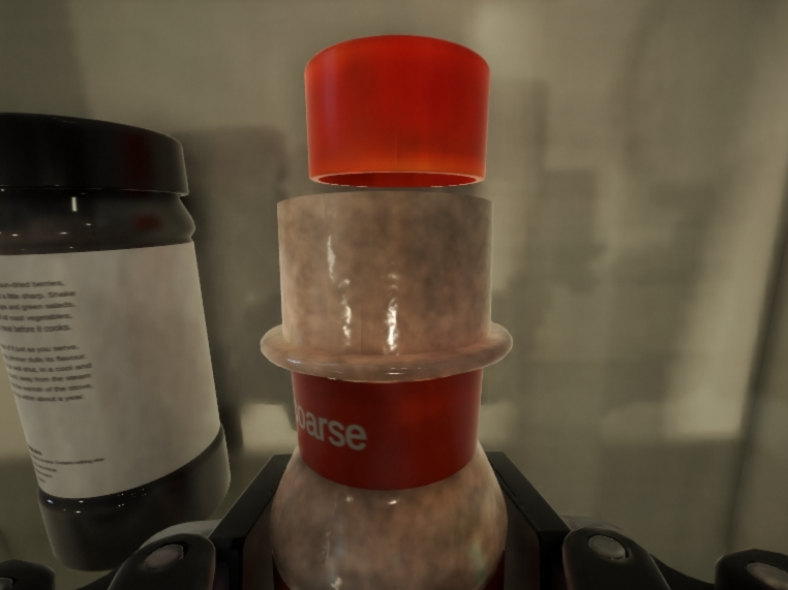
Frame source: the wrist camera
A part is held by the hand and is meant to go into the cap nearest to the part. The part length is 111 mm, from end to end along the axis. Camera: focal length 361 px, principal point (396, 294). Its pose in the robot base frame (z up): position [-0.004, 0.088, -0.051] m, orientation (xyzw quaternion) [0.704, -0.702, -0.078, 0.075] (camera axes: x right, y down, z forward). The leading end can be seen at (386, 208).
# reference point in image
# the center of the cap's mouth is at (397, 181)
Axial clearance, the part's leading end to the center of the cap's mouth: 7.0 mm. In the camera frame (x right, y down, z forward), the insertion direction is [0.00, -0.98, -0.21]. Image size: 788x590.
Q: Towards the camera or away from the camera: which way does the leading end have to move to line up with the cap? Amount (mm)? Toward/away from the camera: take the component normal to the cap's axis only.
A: Can't tell exactly from this view: probably between 20 mm away and 32 mm away. I'd look again from closer, or from another side.
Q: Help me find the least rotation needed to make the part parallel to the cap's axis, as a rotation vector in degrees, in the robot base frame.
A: [0, -6, -1]
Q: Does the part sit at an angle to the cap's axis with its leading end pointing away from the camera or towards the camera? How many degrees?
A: Away, 5.7°
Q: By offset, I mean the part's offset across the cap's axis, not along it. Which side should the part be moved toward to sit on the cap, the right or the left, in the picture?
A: right
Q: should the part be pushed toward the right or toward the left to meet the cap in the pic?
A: toward the right
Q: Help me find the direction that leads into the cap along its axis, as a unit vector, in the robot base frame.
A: [1.00, 0.00, 0.00]
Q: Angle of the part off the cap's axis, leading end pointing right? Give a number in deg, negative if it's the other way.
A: -0.5
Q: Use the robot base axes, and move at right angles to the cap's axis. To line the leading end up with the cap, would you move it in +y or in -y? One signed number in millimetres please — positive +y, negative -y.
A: -2
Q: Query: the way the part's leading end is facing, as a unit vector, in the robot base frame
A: [1.00, 0.01, -0.10]
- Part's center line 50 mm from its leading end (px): (388, 466)
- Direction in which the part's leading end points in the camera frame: [-0.01, -0.99, -0.12]
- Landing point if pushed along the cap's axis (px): (386, 167)
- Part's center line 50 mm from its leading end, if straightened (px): (386, 451)
